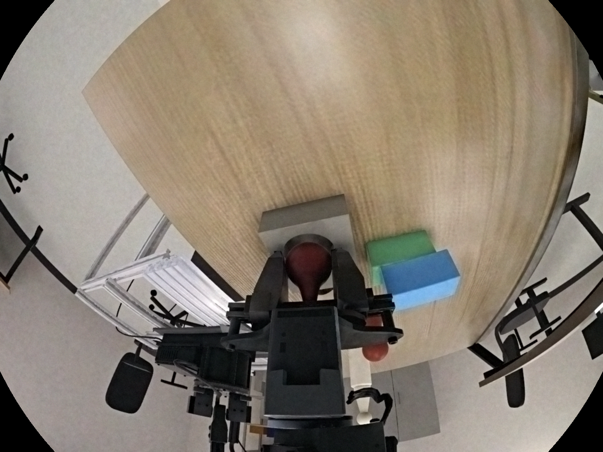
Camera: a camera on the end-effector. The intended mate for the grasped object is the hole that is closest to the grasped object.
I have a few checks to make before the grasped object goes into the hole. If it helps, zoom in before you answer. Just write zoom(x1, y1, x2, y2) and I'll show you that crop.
zoom(260, 190, 380, 310)
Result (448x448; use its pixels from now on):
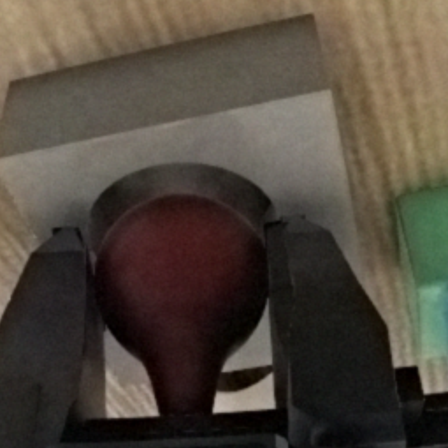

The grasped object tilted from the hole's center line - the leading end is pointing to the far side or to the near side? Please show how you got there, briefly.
If it were straight, the grasped object would be seen about 48° from end-on
It's seen about 45° from end-on
Its back end leans 48 - 45 = 3° to the near side, so its leading end points to the far side
Answer: far side

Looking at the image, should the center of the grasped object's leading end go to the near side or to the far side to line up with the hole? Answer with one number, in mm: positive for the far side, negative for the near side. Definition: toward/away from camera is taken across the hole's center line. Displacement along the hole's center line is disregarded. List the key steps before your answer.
Leading end at (181, 245), hole at (182, 233)
Gap along the axis ≈ 4.9 mm
Pushed straight in, it lands at (181, 227)
Its miss has a component of 6.0 px to the near side
Scale that way ≈ 3.39 px/mm
Offset = 6.0 / 3.39 = 1.8 mm
Answer: 1.8
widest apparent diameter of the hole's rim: 192 px
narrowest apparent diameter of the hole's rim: 130 px
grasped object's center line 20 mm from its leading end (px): (183, 325)
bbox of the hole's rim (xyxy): [86, 162, 278, 293]
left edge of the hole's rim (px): (86, 233)
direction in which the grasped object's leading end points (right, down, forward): [0.00, -0.61, 0.79]
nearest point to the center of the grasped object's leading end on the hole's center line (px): (183, 251)
